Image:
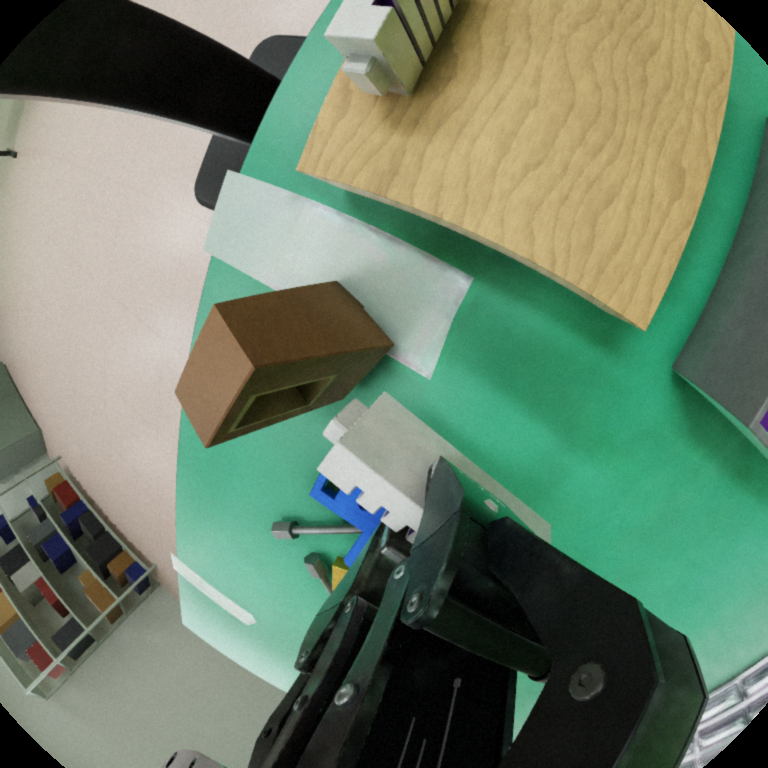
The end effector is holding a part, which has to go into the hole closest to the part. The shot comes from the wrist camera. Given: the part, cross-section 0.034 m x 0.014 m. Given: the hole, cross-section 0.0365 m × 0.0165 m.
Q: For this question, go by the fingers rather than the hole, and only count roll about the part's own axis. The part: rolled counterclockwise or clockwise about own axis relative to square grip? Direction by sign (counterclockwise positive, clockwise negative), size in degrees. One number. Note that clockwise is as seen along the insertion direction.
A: 8
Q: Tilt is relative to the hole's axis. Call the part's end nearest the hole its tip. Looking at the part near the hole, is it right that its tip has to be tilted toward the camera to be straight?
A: No
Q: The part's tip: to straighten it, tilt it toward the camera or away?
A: Away, by 4°.
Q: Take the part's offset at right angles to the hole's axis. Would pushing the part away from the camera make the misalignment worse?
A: No
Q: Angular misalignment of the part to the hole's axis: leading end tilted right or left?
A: Left
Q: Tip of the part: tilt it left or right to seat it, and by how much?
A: Right by 13°
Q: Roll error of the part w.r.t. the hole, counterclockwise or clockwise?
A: Counterclockwise
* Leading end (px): (338, 415)
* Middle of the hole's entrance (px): (286, 401)
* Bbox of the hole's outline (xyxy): [234, 376, 332, 429]
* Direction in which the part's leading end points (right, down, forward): [-0.78, -0.63, 0.06]
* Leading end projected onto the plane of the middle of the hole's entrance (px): (310, 378)
